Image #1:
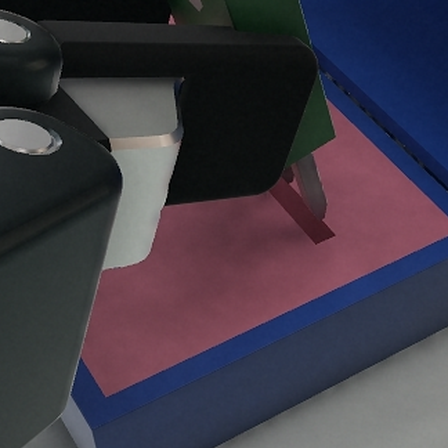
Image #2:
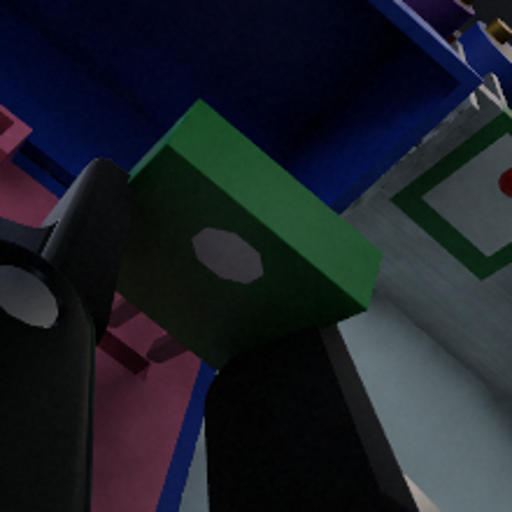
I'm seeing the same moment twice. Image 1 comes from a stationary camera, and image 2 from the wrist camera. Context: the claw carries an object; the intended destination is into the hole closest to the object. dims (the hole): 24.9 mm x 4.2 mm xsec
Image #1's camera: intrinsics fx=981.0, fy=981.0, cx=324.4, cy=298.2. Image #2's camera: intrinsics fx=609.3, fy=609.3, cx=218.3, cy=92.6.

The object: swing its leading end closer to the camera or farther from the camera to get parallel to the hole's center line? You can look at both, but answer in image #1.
Closer

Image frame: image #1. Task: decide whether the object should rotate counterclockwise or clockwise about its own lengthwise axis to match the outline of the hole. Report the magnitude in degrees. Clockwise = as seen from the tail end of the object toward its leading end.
Counterclockwise, 2 degrees

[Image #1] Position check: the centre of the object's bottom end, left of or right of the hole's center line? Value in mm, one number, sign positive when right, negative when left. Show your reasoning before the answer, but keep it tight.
Leading end at (289, 180), hole at (285, 195)
Gap along the axis ≈ 3.2 mm
Pushed straight in, it lands at (289, 194)
Its miss has a component of 3.4 px right
Scale that way ≈ 5.91 px/mm
Offset = 3.4 / 5.91 = 0.6 mm
Final answer: 0.6

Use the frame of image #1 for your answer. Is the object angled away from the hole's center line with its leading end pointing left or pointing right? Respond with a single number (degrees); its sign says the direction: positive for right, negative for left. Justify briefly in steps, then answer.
Leading end at (289, 180)
30 mm back along its center line: (242, 47)
If it were straight, that would be at (292, 26)
The difference has a component of 49.4 px left
At about 7.01 px/mm, that's 49.4 / 7.01 = 7.0 mm
Its tail end leans asin(7.0 / 30) = 13° that way, so its leading end points right
Final answer: 13
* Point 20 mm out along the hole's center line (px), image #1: (287, 100)
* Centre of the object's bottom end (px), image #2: (105, 322)
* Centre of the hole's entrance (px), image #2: (94, 332)
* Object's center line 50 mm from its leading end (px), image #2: (263, 214)
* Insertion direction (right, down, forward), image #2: [-0.61, 0.65, 0.47]
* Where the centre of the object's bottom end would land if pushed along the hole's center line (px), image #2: (96, 330)

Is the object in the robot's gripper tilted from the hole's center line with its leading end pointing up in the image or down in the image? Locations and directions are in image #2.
Up
